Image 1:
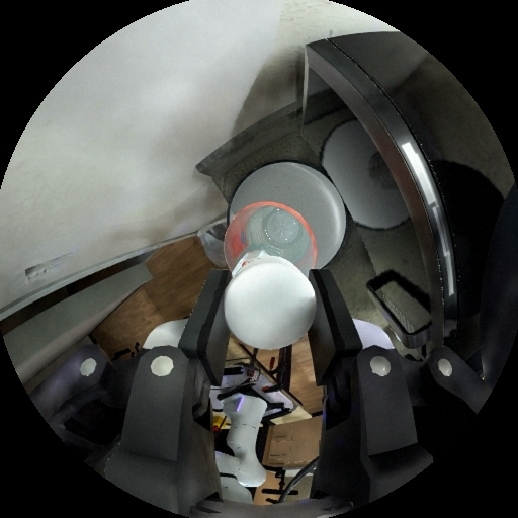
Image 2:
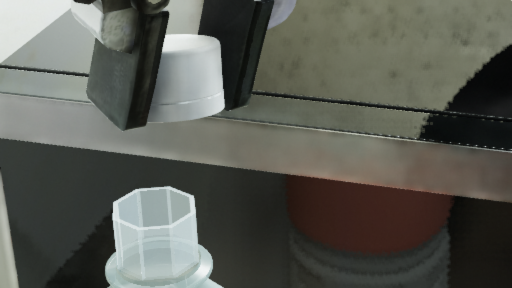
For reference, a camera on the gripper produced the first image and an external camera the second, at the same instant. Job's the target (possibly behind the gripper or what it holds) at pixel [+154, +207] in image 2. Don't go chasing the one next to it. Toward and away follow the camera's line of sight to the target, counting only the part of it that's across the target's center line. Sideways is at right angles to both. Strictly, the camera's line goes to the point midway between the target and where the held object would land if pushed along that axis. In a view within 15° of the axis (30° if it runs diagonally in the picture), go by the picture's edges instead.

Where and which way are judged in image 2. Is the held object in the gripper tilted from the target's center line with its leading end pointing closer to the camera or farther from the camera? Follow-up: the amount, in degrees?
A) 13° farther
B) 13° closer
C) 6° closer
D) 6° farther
B
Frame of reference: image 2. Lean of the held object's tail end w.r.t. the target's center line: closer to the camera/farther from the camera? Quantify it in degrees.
farther, 13°
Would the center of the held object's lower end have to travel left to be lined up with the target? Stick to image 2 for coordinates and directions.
yes
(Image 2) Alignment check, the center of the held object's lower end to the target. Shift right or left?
left
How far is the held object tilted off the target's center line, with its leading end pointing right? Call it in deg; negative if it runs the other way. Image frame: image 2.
-1
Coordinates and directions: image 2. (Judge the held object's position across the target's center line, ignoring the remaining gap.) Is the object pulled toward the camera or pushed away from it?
pushed
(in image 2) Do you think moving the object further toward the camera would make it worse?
No
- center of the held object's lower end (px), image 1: (268, 293)
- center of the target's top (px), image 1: (253, 278)
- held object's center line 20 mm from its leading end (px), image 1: (269, 310)
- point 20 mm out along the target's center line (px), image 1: (244, 294)
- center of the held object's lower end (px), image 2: (171, 110)
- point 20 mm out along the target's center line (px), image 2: (149, 146)
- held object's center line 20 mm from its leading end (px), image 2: (166, 42)
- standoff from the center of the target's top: 26.0 mm
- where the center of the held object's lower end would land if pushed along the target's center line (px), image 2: (177, 188)
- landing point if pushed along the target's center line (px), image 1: (274, 272)
